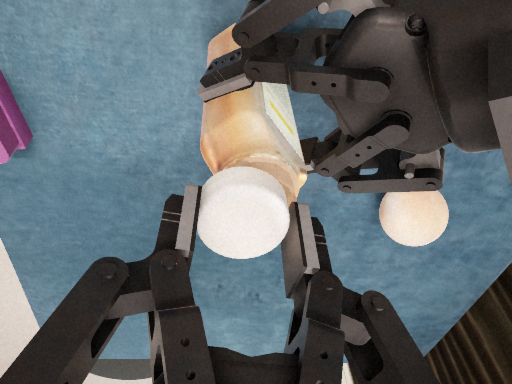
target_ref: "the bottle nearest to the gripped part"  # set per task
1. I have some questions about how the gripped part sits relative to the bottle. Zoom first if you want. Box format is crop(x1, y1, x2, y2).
crop(150, 100, 340, 290)
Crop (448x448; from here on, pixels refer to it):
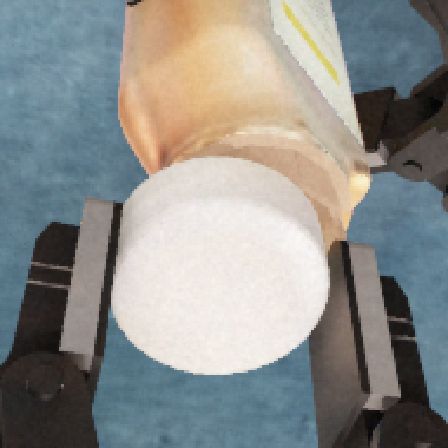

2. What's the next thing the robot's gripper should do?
Tilt the gripped part's back end 8 degrees away from the camera, pivoting on its leading end. Shift the gripped part 8.2 mm right and 5.3 mm away from the camera. Then guide it straight on.

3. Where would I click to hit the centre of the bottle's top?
(258, 245)

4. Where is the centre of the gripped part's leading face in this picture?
(217, 245)

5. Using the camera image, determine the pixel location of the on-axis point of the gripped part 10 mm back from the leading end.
(219, 277)

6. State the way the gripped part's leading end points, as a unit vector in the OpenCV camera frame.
[-0.07, -0.56, 0.82]

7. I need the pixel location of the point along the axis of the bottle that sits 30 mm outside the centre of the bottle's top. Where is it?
(268, 362)

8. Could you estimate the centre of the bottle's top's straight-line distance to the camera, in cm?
18.9 cm

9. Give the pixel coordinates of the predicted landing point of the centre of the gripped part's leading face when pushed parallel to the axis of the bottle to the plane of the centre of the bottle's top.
(216, 228)

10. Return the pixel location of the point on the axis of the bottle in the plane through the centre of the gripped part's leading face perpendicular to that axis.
(259, 262)
